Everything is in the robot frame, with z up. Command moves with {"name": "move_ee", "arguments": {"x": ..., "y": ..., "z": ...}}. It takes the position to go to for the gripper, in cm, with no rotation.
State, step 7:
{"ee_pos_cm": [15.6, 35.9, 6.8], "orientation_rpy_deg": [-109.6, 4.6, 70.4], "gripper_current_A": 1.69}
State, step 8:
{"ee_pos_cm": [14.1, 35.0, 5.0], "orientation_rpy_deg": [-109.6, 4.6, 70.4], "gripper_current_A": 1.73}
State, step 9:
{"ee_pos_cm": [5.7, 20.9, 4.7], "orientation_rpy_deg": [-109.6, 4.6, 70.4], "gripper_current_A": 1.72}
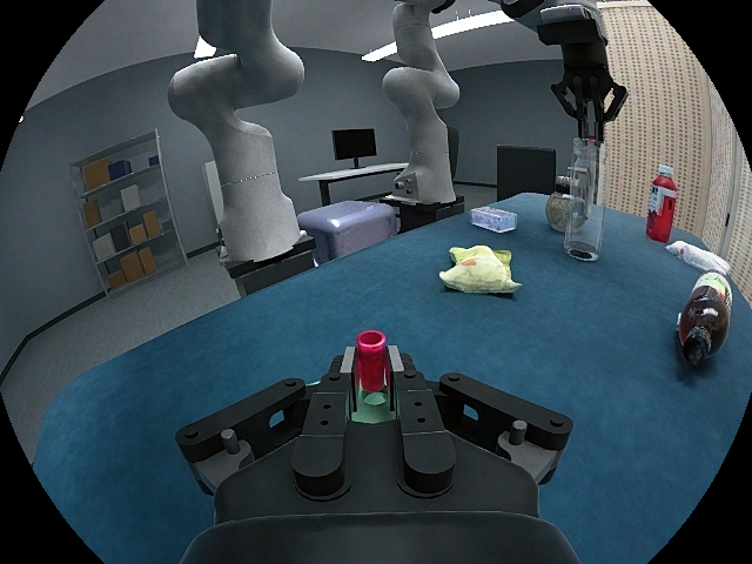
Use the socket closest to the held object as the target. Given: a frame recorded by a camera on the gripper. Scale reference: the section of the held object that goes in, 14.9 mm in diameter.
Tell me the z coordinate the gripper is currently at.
4.7 cm

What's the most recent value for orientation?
[-109.6, 4.6, 70.4]

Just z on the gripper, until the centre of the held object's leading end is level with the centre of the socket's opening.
{"name": "move_ee", "arguments": {"x": 5.7, "y": 20.9, "z": 3.3}}

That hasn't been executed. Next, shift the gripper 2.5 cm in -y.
{"name": "move_ee", "arguments": {"x": 5.7, "y": 18.4, "z": 4.7}}
